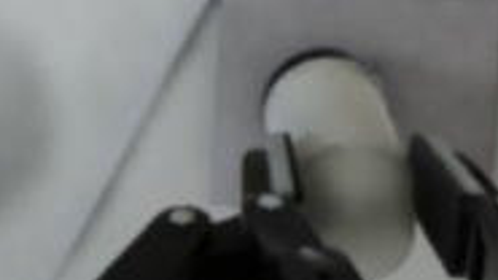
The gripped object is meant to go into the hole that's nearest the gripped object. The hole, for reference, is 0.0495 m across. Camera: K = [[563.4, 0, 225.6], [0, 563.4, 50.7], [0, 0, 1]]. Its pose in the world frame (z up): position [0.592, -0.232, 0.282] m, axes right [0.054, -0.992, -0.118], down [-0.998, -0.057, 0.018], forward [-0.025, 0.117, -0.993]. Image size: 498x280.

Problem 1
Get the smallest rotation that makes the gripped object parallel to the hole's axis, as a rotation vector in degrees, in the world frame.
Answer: [-7, 20, 0]
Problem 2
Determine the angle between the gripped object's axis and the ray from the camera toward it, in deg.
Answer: 29°
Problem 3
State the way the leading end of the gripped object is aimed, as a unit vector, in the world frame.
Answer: [0.34, 0.11, -0.93]
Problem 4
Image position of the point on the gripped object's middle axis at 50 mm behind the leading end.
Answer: (350, 195)
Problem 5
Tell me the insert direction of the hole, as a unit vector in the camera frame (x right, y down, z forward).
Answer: [0.12, -0.02, 0.99]
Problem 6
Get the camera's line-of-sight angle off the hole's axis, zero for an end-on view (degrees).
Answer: 8°
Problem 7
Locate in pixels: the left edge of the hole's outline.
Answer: (260, 110)
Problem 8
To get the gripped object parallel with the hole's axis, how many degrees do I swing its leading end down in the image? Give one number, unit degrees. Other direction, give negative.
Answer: 20
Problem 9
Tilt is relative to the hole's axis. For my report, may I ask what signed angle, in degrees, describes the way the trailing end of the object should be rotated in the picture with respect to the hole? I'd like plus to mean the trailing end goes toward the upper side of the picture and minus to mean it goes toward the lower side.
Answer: +20°
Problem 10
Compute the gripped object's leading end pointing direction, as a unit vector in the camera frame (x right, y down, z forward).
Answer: [0.02, -0.37, 0.93]
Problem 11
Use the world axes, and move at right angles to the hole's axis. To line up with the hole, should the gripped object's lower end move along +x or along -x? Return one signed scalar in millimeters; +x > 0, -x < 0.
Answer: -0.2
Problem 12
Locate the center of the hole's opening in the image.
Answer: (324, 111)
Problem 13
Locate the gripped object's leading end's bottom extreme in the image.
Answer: (321, 166)
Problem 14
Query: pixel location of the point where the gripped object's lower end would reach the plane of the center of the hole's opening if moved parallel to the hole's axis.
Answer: (323, 111)
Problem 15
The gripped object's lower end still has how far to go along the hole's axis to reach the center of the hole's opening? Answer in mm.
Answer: Unclear when looking along the axis: probably 0 to 20 mm. A side view would settle it.
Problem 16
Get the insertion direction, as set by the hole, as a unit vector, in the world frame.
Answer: [0.00, 0.00, -1.00]
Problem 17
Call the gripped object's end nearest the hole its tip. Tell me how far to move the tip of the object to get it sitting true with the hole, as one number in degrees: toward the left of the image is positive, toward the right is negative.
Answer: -5°
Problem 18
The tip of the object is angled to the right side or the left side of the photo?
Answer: It is angled to the left side.
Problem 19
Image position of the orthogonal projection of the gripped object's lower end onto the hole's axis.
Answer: (326, 115)
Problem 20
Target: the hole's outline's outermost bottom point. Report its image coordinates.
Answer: (324, 175)
